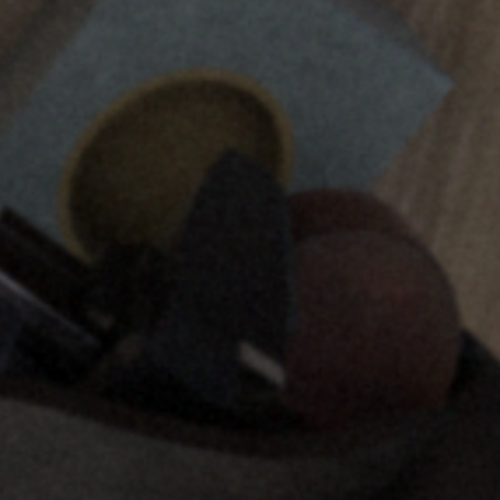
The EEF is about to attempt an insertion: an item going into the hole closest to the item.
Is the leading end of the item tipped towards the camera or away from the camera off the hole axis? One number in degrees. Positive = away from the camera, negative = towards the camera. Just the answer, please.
14.3

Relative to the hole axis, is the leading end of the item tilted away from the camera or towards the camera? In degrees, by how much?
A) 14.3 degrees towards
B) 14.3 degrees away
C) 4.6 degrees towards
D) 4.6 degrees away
B

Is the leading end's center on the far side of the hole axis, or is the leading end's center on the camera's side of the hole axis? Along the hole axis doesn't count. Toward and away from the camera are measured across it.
Far side

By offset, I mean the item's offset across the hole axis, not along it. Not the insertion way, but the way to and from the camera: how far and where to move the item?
5 mm closer to the camera
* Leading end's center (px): (306, 311)
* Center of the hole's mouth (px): (176, 181)
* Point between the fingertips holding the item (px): (325, 294)
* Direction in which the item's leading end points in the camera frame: [-0.11, -0.12, 0.99]
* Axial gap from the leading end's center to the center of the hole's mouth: 3.8 cm
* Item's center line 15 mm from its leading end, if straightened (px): (331, 381)
